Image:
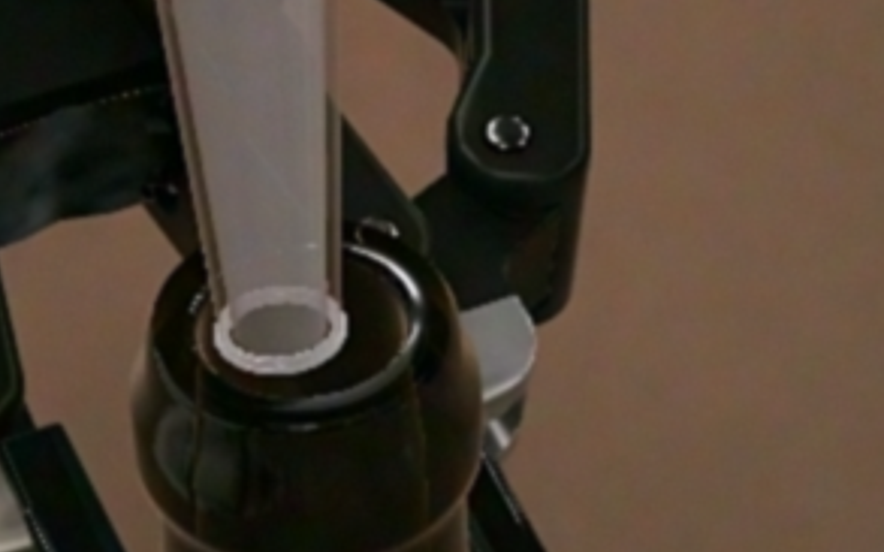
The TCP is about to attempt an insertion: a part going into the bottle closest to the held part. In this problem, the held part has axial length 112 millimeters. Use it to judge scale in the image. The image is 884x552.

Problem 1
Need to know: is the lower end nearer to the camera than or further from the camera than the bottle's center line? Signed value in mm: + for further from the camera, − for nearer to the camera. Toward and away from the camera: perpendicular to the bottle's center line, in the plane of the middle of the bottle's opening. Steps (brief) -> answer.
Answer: Lower end at [281, 337], bottle at [300, 318]
Gap along the axis ≈ 4.0 mm
Pushed straight in, it lands at [282, 368]
Its miss has a component of 49.2 px nearer to the camera
Scale that way ≈ 7.55 px/mm
Offset = 49.2 / 7.55 = 6.5 mm
=> -6.5

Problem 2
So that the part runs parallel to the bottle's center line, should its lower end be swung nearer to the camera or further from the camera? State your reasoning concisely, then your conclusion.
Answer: Lower end at [281, 337]
30 mm back along its center line: [254, 64]
If it were straight, that would be at [268, 90]
The difference has a component of 28.6 px further from the camera
At about 7.5 px/mm, that's 28.6 / 7.5 = 3.8 mm
Its upper end leans asin(3.8 / 30) = 7° that way, so its lower end points nearer to the camera
=> further

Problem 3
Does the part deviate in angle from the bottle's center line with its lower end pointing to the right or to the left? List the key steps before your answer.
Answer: Lower end at [281, 337]
30 mm back along its center line: [254, 64]
If it were straight, that would be at [268, 90]
The difference has a component of 12.1 px to the left
At about 11.38 px/mm, that's 12.1 / 11.38 = 1.1 mm
Its upper end leans asin(1.1 / 30) = 2° that way, so its lower end points to the right
=> right
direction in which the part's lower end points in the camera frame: [0.08, 0.83, 0.55]
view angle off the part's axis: 54 deg
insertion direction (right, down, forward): [0.04, 0.75, 0.66]
